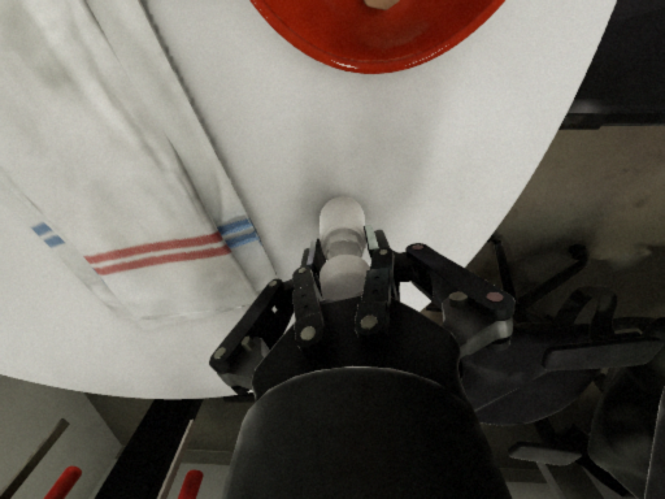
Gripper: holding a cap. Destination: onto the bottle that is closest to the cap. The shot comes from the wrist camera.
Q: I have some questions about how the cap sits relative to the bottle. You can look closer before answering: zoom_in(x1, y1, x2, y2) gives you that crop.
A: zoom_in(280, 190, 410, 320)
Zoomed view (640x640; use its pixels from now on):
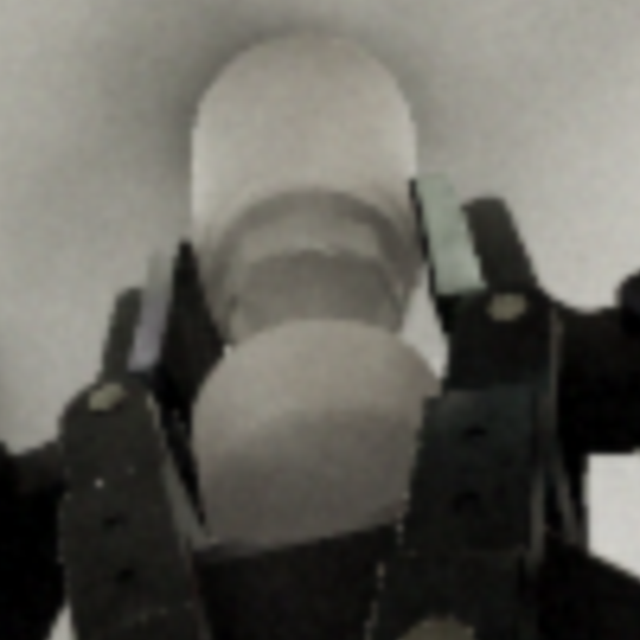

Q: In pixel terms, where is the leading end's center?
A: (320,429)

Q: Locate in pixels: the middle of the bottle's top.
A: (312,322)

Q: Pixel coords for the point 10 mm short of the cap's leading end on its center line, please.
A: (324,484)

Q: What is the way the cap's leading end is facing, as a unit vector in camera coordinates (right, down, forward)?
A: [0.00, -0.55, 0.83]

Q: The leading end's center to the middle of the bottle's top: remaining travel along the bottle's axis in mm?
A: 29 mm

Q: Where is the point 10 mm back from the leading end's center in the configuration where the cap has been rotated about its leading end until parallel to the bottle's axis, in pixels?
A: (324,480)

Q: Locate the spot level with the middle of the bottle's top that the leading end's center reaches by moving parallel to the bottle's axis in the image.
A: (311,311)

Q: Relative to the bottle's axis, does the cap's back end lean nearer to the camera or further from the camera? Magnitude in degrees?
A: 4° further

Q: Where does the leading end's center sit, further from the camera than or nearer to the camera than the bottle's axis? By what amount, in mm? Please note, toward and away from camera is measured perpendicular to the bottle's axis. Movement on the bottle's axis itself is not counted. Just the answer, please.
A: 2 mm nearer

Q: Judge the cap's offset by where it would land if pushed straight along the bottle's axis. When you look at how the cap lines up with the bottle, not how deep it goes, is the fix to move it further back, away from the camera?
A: Yes
